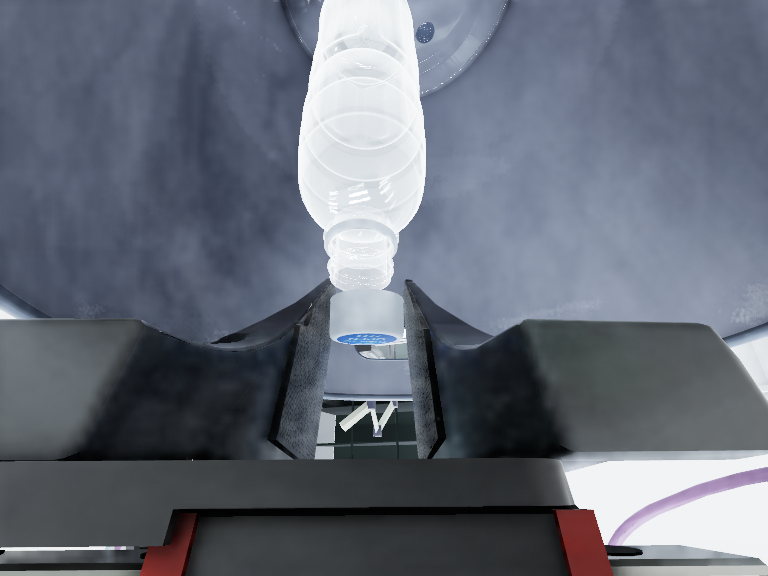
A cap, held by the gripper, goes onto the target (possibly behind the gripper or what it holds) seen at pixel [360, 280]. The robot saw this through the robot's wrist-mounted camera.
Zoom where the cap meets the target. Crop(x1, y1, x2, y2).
crop(290, 230, 420, 360)
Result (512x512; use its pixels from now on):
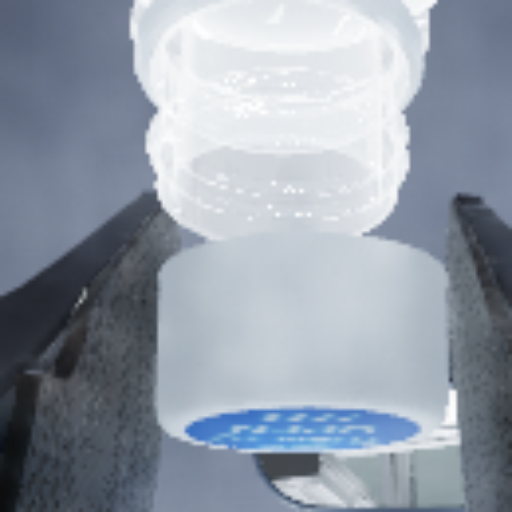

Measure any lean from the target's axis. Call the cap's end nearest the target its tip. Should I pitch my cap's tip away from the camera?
Yes.

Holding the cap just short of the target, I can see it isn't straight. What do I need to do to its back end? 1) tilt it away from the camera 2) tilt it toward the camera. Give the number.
2

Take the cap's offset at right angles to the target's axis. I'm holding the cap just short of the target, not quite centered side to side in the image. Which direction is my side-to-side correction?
Leftward.

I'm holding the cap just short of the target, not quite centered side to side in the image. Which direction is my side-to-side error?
Rightward.

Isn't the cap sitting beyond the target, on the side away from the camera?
Yes

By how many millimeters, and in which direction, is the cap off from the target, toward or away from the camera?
9 mm away from the camera

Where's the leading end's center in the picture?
(303, 279)

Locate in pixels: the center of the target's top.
(277, 198)

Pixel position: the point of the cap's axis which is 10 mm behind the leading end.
(303, 370)

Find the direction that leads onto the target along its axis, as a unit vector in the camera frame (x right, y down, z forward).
[-0.02, -0.88, 0.47]

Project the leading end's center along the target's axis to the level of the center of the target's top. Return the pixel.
(303, 239)
